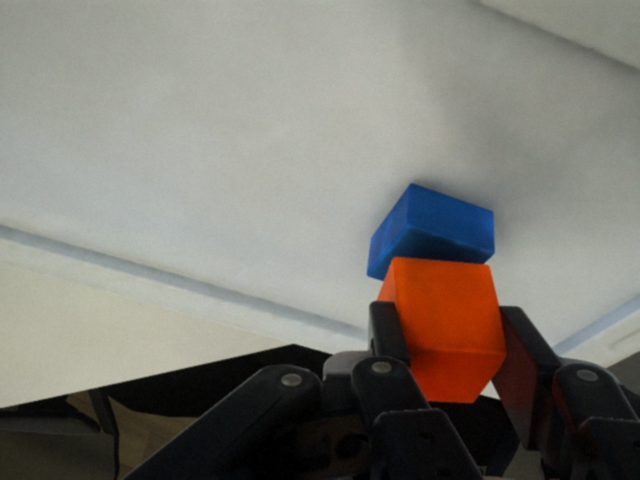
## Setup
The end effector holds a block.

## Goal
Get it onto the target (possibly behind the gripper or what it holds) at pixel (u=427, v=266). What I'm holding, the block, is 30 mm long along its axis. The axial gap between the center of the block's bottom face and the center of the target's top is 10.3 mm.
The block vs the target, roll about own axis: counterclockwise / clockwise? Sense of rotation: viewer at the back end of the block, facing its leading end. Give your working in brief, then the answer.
Across its leading end, its midline runs from (381, 285) to (473, 292)
Matched to the target, that would run from (383, 280) to (469, 297)
So it's rolled about 11° counterclockwise
=> counterclockwise

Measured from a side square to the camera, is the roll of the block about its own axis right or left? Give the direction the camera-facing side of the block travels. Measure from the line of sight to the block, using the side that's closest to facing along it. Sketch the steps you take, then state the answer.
Across its leading end, its midline runs from (381, 285) to (473, 292)
Square to the camera, that would run from (380, 295) to (476, 282)
So it's rolled about 21° right
=> right

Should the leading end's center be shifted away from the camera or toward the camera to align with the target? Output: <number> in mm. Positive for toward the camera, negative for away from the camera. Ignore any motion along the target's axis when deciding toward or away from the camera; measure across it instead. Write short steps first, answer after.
Leading end at (427, 289), target at (427, 266)
Gap along the axis ≈ 10.3 mm
Pushed straight on, it lands at (428, 261)
Its miss has a component of 5.8 px toward the camera
Scale that way ≈ 1.77 px/mm
Offset = 5.8 / 1.77 = 3.3 mm
=> -3.3

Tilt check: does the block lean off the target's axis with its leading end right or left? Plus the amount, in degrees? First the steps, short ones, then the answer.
Leading end at (427, 289)
30 mm back along its center line: (441, 378)
If it were straight, that would be at (423, 381)
The difference has a component of 17.2 px right
At about 3.72 px/mm, that's 17.2 / 3.72 = 4.6 mm
Its back end leans asin(4.6 / 30) = 9° that way, so its leading end points left
=> left, 9 deg

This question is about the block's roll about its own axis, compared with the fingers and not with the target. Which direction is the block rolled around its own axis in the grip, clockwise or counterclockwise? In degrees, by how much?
clockwise, 8 deg

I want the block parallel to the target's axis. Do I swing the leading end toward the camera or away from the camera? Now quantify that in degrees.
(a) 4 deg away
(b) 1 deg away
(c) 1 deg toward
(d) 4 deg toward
d

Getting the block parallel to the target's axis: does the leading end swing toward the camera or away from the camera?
toward
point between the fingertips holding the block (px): (442, 333)
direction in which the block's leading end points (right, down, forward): [-0.01, -0.76, 0.65]
